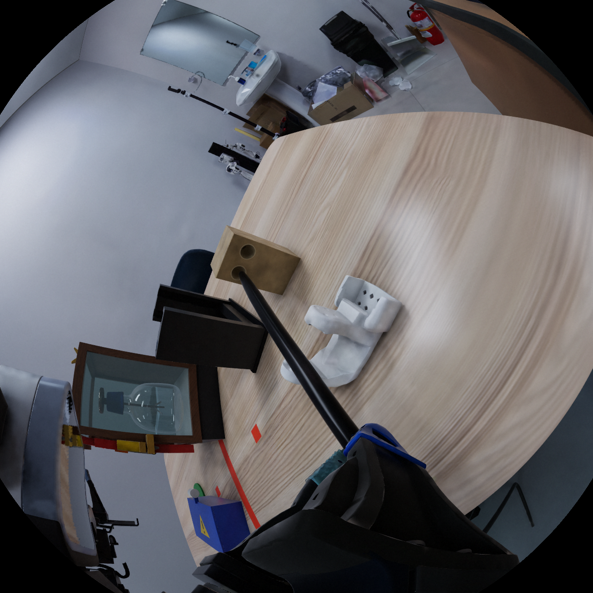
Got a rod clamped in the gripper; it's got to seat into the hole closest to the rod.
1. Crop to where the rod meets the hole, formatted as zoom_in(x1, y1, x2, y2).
zoom_in(190, 240, 290, 340)
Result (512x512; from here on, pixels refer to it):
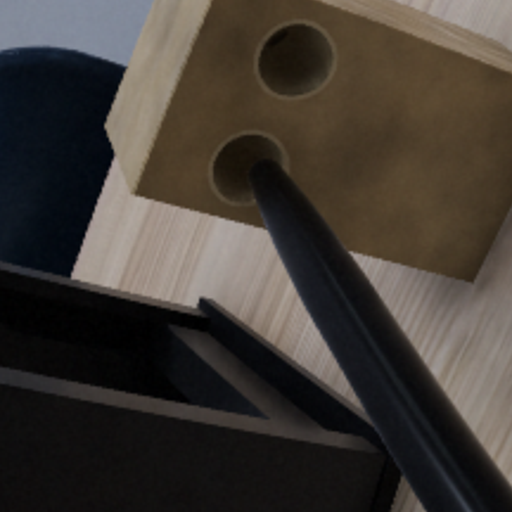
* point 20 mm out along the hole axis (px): (274, 210)
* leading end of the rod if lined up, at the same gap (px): (260, 186)
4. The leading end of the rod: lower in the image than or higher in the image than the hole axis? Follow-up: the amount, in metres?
higher, 0.003 m
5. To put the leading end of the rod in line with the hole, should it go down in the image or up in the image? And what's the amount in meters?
down, 0.003 m
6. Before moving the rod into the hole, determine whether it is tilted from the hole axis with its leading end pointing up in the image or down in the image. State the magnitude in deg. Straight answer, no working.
down, 0.6°
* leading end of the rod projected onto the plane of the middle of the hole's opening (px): (252, 154)
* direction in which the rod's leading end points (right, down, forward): [-0.43, -0.48, 0.76]
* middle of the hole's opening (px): (249, 169)
